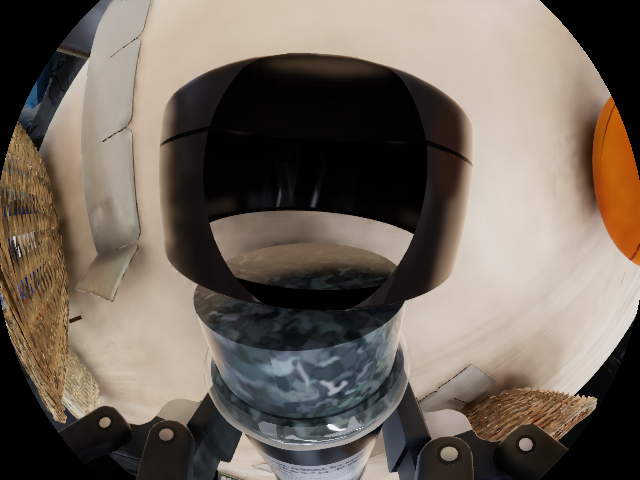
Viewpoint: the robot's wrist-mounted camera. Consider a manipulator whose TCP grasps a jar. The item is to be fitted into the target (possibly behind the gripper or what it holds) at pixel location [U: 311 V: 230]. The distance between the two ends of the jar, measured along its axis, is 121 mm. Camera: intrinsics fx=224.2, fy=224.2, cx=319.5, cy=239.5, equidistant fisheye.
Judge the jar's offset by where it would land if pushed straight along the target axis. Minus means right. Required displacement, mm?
-1.9 mm
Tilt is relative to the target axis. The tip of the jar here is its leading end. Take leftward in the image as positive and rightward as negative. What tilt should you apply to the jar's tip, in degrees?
-6°
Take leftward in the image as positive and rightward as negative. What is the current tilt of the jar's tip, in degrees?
6°
